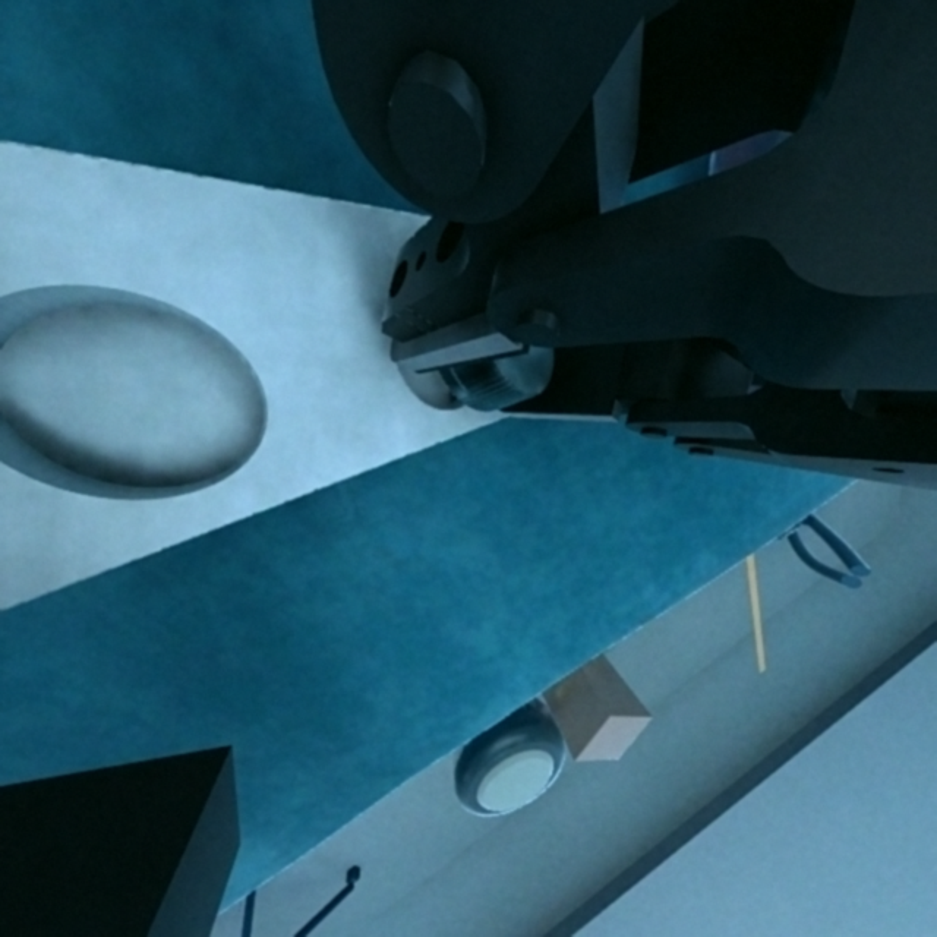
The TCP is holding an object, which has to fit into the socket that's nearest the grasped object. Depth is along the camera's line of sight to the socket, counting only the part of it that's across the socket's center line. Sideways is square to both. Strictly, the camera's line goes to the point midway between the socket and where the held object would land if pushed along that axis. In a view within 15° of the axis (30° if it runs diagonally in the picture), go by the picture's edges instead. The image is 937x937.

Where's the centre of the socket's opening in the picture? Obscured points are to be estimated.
(446, 352)
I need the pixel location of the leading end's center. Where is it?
(475, 356)
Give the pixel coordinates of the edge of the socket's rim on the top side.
(430, 286)
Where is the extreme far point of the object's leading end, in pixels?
(506, 349)
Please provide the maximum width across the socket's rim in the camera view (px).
125
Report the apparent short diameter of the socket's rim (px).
92
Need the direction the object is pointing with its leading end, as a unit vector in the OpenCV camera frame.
[-0.69, 0.09, 0.72]
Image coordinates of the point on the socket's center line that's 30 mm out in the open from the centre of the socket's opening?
(533, 327)
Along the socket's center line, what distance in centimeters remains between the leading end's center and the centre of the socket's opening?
0.6 cm
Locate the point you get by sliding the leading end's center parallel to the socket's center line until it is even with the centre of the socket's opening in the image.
(461, 359)
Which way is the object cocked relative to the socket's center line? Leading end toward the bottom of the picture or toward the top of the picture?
down
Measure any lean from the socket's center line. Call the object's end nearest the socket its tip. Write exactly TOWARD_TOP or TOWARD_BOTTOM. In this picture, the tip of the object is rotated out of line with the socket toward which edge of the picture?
TOWARD_BOTTOM
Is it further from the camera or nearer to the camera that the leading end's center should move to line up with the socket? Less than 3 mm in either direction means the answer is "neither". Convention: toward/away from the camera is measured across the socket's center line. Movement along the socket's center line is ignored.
nearer
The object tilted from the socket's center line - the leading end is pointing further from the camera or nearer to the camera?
nearer
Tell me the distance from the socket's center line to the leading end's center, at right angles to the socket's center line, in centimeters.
0.6
